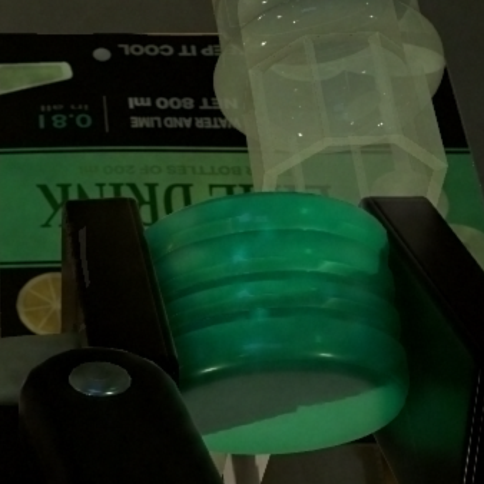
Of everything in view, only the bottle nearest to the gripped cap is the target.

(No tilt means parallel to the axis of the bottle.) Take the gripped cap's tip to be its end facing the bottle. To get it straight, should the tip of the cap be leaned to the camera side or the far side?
Lean it 8.0° to the far side.
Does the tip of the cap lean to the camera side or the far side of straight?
It leans to the camera side, by 8.0°.
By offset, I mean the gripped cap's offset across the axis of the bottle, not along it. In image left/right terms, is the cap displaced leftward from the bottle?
Yes
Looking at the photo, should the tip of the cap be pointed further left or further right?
It should be pointed further left.
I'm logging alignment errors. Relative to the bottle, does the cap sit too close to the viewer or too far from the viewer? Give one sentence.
It sits too close to the viewer.
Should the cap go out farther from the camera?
Yes
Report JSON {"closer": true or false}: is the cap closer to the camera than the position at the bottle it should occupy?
{"closer": true}
